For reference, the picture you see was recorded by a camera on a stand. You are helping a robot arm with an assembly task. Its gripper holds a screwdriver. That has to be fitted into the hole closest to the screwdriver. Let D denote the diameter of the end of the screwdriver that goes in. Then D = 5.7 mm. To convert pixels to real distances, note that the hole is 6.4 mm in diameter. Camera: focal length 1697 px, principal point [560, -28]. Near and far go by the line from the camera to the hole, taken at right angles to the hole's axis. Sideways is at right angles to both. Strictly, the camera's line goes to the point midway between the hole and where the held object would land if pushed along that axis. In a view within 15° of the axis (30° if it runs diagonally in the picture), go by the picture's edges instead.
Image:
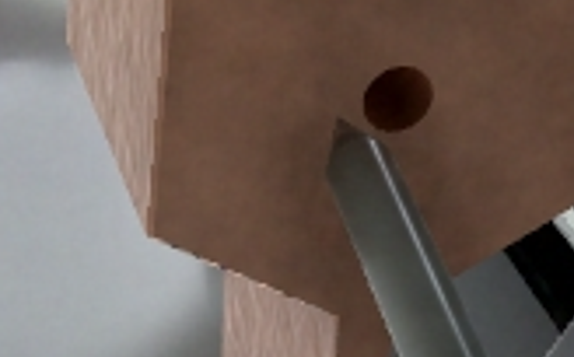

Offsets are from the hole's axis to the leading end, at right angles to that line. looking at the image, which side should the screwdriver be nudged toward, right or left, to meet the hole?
right
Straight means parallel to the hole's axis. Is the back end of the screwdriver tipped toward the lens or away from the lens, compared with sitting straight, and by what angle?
Away from the lens, 6°
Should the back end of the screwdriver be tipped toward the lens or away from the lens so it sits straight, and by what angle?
Toward the lens, 6°
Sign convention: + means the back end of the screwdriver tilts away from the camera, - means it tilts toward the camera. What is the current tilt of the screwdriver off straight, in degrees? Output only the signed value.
+6
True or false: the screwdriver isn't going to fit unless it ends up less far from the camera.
False
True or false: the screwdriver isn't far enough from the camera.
True
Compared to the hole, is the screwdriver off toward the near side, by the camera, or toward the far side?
Toward the near side, 5.1 mm.
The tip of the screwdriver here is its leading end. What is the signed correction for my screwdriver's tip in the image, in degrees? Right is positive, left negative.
-7°
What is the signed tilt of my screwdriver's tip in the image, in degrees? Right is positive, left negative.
7°
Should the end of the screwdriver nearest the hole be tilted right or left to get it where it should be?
left
